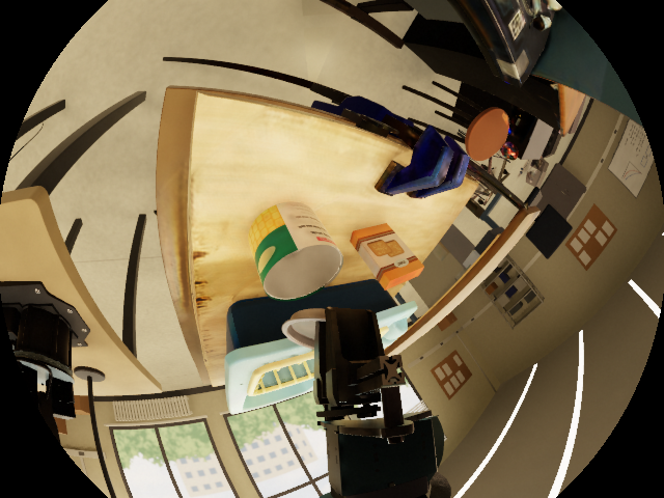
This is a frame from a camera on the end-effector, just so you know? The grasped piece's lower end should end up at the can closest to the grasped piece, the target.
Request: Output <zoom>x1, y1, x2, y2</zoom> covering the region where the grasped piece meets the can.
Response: <zoom>210, 200, 430, 420</zoom>
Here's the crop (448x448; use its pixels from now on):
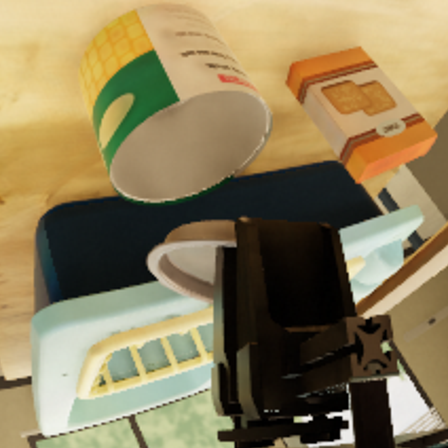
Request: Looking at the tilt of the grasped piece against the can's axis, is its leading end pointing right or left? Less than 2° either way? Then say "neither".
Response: right
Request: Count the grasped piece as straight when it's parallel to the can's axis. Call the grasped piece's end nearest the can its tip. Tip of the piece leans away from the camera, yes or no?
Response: Yes
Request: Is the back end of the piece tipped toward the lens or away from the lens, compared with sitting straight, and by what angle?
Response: Toward the lens, 10°
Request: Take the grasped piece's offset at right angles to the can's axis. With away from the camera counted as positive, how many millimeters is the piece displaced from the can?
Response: 5.5 mm
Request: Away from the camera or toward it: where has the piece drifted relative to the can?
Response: Away from it
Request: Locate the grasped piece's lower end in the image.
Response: (248, 260)
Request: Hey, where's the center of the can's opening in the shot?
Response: (192, 150)
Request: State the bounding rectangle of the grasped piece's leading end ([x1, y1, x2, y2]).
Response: [165, 219, 333, 289]
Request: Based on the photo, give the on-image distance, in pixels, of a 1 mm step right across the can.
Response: 2.7
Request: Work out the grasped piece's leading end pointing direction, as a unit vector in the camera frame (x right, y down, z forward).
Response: [0.14, -0.73, 0.67]
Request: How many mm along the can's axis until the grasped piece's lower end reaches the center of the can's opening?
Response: 45.6 mm
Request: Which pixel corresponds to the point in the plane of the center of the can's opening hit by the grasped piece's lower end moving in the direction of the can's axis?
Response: (196, 157)
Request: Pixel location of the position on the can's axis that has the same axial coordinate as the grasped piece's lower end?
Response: (246, 255)
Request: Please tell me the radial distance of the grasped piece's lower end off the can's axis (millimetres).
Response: 5.5
